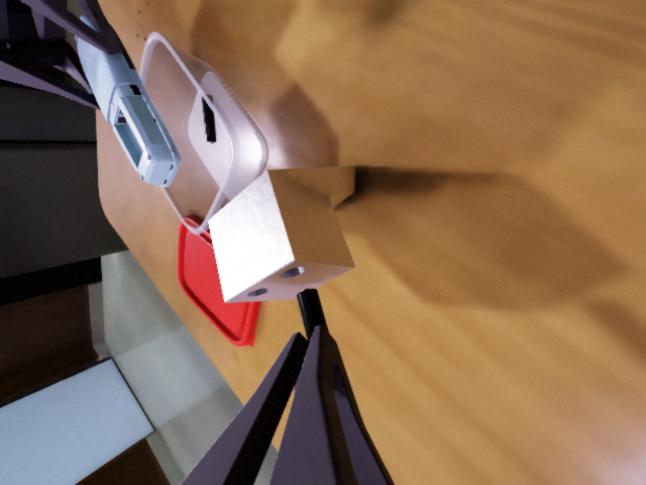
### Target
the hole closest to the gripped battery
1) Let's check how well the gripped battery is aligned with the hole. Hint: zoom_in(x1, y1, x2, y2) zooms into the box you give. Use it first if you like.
zoom_in(230, 230, 340, 340)
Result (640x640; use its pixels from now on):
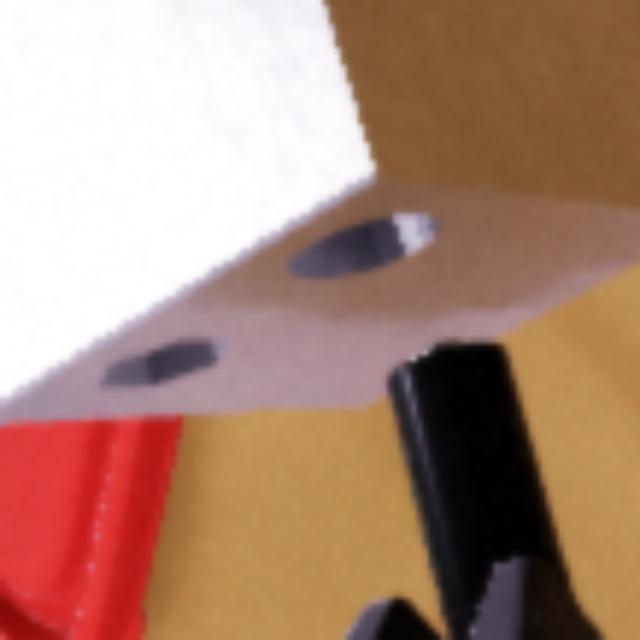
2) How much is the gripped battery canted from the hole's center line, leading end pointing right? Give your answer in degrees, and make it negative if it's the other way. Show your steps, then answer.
Leading end at [441, 345]
10 mm back along its center line: [473, 466]
If it were straight, that would be at [477, 464]
The difference has a component of 4.8 px left
At about 12.62 px/mm, that's 4.8 / 12.62 = 0.4 mm
Its tail end leans asin(0.4 / 10) = 2° that way, so its leading end points right
=> 2
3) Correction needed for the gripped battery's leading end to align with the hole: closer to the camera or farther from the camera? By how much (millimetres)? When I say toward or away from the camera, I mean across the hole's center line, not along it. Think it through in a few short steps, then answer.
Leading end at [441, 345], hole at [363, 248]
Gap along the axis ≈ 9.9 mm
Pushed straight in, it lands at [407, 234]
Its miss has a component of 0.7 px closer to the camera
Scale that way ≈ 3.58 px/mm
Offset = 0.7 / 3.58 = 0.2 mm
=> Farther, 0.2 mm
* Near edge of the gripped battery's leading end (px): [438, 331]
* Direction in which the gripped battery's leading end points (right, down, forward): [-0.27, -0.90, 0.35]
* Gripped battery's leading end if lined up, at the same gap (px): [396, 360]
